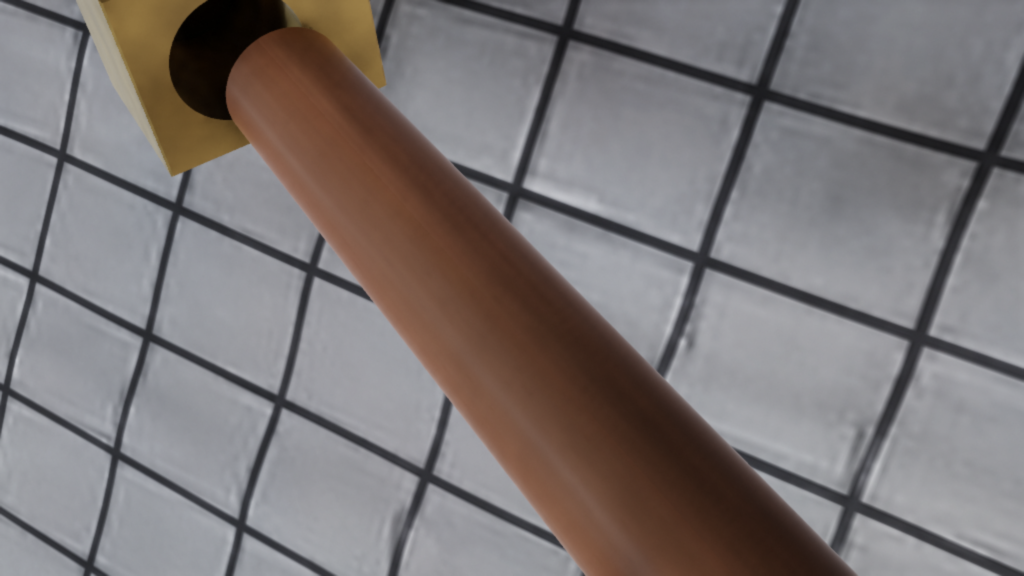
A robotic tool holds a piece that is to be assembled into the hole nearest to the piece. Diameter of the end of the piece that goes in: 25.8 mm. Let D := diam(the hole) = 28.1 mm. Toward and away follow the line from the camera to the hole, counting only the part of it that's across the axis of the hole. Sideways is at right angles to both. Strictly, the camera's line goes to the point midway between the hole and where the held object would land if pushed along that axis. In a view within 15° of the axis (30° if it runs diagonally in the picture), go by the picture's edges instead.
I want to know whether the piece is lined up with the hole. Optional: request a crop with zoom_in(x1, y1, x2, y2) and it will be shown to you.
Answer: zoom_in(60, 0, 600, 540)
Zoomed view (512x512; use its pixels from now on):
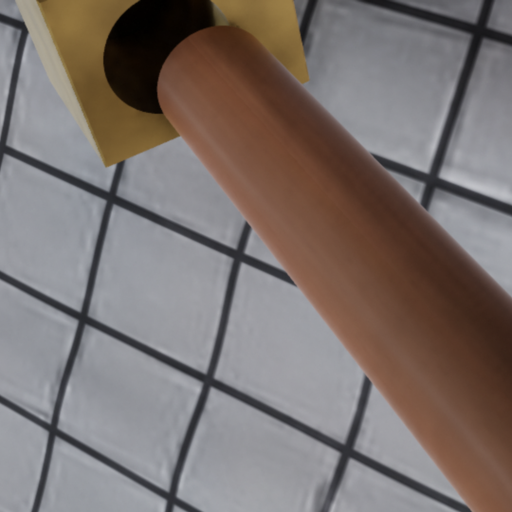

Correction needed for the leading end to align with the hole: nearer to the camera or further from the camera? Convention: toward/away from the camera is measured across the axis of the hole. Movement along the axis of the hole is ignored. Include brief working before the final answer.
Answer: Leading end at [213, 80], hole at [170, 54]
Gap along the axis ≈ 3.1 mm
Pushed straight in, it lands at [208, 73]
Its miss has a component of 39.0 px further from the camera
Scale that way ≈ 4.03 px/mm
Offset = 39.0 / 4.03 = 9.7 mm
Answer: Nearer

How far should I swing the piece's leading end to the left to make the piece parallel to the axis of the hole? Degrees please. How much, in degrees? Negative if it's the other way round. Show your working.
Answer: Leading end at [213, 80]
50 mm back along its center line: [323, 205]
If it were straight, that would be at [322, 207]
The difference has a component of 2.1 px to the right
At about 5.42 px/mm, that's 2.1 / 5.42 = 0.4 mm
Its tail end leans asin(0.4 / 50) = 0° that way
Answer: 0

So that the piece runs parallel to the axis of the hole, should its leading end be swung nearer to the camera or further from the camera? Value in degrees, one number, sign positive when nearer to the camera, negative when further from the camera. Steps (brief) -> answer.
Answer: If it were straight, the piece would be seen about 36° from end-on
It's seen about 36° from end-on
Its tail end leans 36 - 36 = 0°
Answer: 0
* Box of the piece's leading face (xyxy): [156, 24, 268, 133]
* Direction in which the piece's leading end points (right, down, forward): [-0.54, -0.58, 0.61]
